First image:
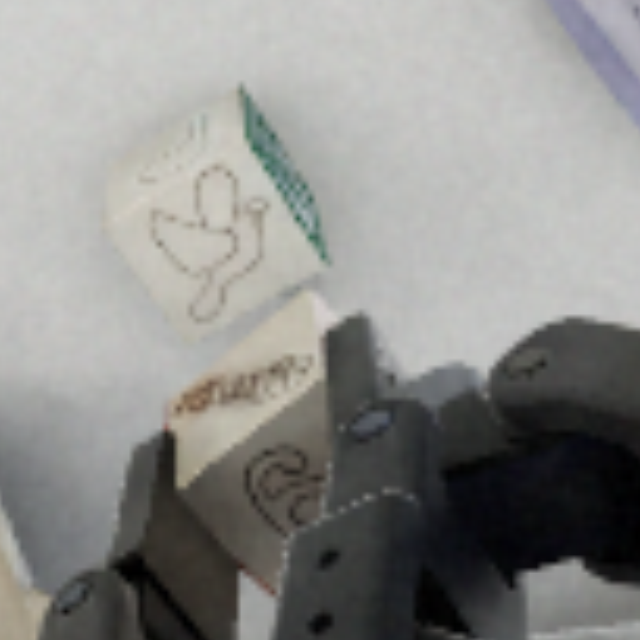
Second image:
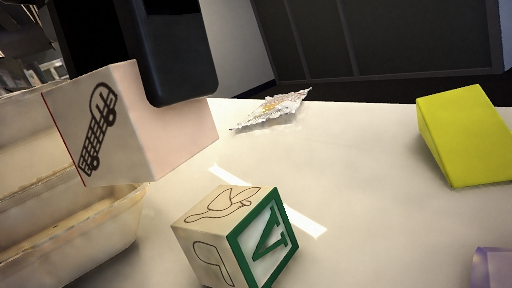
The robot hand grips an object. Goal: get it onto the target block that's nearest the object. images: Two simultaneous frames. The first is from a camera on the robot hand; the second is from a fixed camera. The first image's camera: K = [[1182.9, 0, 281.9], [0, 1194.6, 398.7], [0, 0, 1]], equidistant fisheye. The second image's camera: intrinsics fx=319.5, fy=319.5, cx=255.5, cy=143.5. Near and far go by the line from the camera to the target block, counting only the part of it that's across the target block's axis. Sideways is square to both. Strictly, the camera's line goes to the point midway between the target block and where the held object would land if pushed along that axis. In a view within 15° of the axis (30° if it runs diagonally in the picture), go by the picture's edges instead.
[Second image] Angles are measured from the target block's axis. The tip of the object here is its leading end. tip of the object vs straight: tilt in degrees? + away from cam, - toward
-1.5°
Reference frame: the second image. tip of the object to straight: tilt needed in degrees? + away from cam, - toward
+1.5°
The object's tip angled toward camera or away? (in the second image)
toward
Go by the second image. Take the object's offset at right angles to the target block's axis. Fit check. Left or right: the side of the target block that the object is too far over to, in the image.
Left
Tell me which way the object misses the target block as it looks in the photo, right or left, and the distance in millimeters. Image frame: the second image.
Left, 14.2 millimeters
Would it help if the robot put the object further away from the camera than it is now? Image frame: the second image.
Yes
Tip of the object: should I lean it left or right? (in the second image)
Right.
